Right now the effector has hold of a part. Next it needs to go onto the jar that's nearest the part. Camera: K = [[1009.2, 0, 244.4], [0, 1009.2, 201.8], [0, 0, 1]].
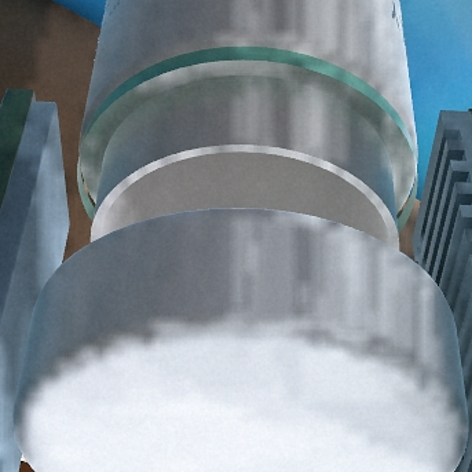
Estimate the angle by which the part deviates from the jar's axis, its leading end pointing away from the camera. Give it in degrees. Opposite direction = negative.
-1.2
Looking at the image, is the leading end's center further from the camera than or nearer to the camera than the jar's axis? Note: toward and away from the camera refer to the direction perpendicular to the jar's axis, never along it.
Nearer
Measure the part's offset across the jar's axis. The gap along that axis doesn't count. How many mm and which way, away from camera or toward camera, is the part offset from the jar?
7.5 mm toward the camera.
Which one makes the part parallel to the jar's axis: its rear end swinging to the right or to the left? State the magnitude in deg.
Left, 0.2°
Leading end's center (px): (243, 337)
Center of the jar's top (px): (244, 254)
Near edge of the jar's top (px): (248, 143)
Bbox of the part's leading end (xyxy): [34, 201, 453, 437]
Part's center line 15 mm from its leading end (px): (239, 450)
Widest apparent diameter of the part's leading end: 420 px
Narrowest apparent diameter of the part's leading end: 235 px
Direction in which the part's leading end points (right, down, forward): [0.02, -0.75, 0.66]
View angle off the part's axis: 56.5°
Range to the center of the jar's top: 14.1 cm
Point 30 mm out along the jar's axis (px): (237, 448)
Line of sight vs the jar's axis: 50.6°
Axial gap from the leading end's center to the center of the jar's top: 19.1 mm
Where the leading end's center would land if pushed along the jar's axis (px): (247, 219)
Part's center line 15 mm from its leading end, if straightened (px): (239, 449)
